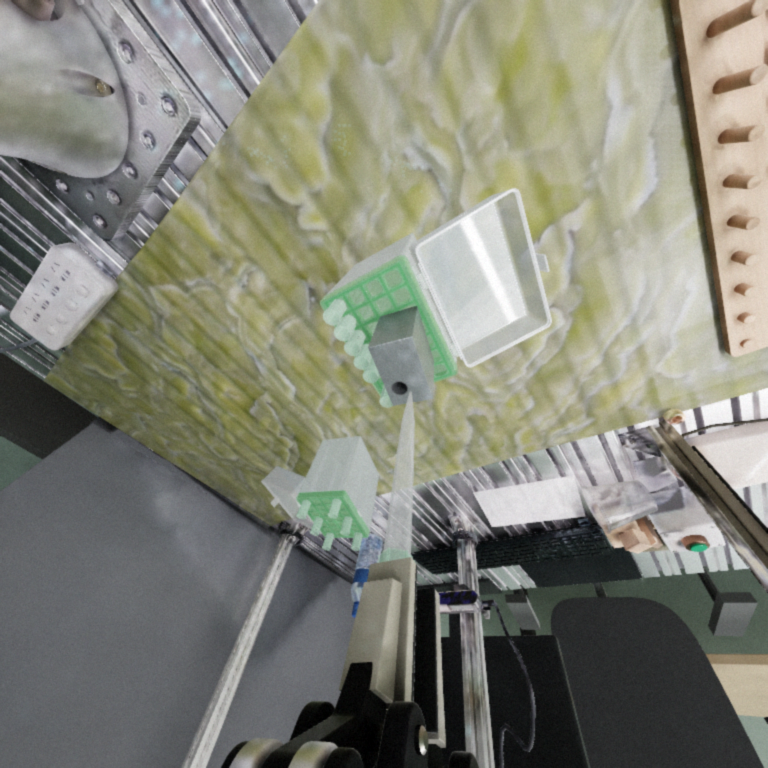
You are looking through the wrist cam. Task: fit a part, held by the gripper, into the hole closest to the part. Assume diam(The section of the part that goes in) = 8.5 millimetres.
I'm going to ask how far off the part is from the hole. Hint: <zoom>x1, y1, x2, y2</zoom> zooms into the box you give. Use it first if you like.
<zoom>370, 330, 470, 430</zoom>
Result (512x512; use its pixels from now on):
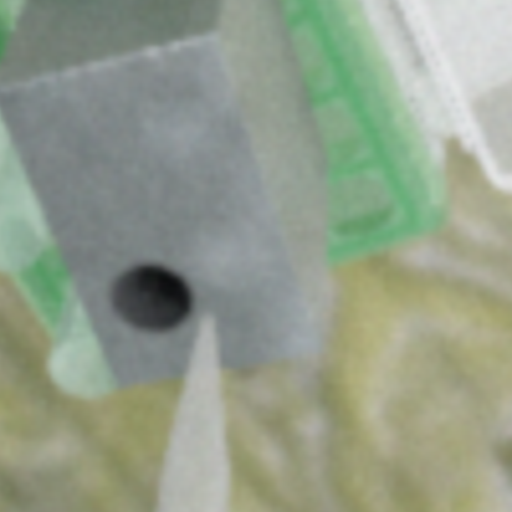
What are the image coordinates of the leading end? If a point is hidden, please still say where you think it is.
[208, 320]
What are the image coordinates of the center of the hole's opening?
[151, 299]
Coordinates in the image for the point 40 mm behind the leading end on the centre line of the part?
[194, 484]
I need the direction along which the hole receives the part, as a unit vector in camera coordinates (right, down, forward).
[0.15, -0.59, 0.80]
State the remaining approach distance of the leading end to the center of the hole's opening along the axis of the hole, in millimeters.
10 mm
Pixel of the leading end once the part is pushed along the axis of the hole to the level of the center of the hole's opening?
[213, 281]
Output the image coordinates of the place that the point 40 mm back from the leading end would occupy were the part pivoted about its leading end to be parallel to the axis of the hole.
[184, 509]
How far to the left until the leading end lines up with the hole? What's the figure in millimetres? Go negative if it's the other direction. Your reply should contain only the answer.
9
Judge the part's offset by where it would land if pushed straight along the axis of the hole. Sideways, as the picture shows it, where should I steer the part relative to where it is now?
Further left
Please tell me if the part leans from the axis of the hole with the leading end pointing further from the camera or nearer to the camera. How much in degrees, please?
Further, 6°
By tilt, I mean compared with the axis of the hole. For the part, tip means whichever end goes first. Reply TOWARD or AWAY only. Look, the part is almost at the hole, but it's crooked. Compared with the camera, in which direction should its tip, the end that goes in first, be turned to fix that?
TOWARD
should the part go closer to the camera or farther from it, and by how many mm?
farther from the camera, 5 mm
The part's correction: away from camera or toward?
Away from the camera.
